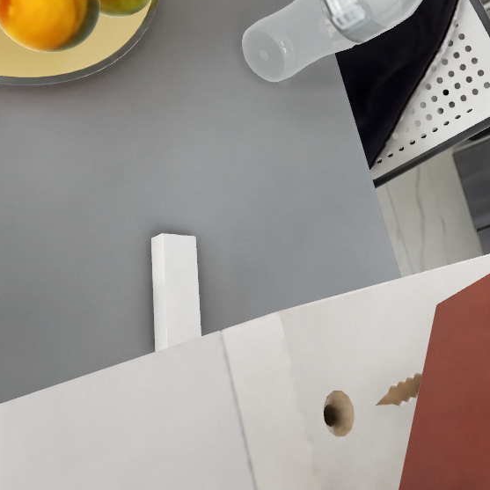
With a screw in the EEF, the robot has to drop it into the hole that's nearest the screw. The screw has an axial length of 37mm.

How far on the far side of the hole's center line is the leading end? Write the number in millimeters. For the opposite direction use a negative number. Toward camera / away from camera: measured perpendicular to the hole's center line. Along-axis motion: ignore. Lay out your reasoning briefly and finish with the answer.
Leading end at (375, 405), hole at (339, 413)
Gap along the axis ≈ 10.7 mm
Pushed straight in, it lands at (328, 416)
Its miss has a component of 10.7 px to the near side
Scale that way ≈ 4.09 px/mm
Offset = 10.7 / 4.09 = 2.6 mm
=> -2.6

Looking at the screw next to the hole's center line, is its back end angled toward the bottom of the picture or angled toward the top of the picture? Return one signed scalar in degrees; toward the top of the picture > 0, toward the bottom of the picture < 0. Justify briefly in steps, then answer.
Leading end at (375, 405)
10 mm back along its center line: (420, 383)
If it were straight, that would be at (422, 394)
The difference has a component of 11.2 px toward the top of the picture
At about 6.67 px/mm, that's 11.2 / 6.67 = 1.7 mm
Its back end leans asin(1.7 / 10) = 10° that way, so its leading end points toward the bottom of the picture
=> 10

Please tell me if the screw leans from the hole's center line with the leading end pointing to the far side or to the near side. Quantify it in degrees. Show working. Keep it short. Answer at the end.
Leading end at (375, 405)
10 mm back along its center line: (420, 383)
If it were straight, that would be at (422, 394)
The difference has a component of 1.0 px to the far side
At about 3.86 px/mm, that's 1.0 / 3.86 = 0.3 mm
Its back end leans asin(0.3 / 10) = 2° that way, so its leading end points to the near side
=> 2 degrees to the near side

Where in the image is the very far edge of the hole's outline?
(351, 410)

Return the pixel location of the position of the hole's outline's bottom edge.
(342, 433)

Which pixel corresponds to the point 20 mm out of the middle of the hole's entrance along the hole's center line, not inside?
(428, 392)

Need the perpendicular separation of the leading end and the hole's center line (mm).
2.6
